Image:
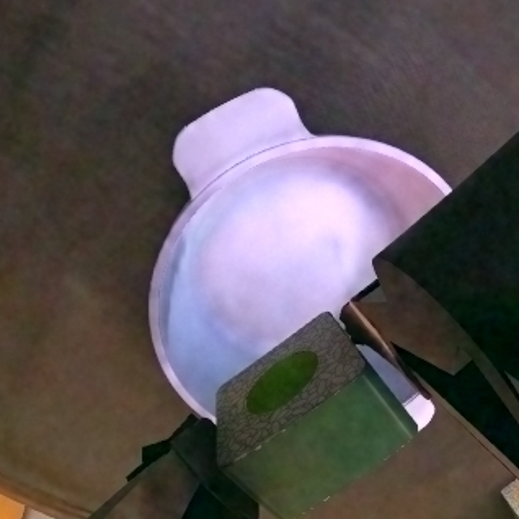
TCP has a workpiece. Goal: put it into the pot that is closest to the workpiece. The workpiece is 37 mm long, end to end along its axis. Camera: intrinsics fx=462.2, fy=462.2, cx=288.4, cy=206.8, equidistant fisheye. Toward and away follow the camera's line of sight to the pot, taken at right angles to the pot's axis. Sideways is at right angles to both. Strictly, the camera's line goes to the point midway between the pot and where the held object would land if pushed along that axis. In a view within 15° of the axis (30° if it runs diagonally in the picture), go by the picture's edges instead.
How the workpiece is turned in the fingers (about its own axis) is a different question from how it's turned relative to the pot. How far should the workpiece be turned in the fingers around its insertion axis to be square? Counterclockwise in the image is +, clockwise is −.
3°
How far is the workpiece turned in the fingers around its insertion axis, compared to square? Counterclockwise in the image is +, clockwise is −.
-3°
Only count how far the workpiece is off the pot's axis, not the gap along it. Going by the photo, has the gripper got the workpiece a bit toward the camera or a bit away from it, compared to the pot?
A bit toward the camera, 7 mm.
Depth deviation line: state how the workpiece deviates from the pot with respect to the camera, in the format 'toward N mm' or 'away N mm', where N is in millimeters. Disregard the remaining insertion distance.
toward 7 mm
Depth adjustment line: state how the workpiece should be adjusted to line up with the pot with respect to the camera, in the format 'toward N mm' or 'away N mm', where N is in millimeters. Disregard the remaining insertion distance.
away 7 mm
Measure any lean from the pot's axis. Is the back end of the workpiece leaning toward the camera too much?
Yes
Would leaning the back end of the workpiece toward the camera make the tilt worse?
Yes
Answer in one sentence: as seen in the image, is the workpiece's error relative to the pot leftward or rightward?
Its error is leftward.
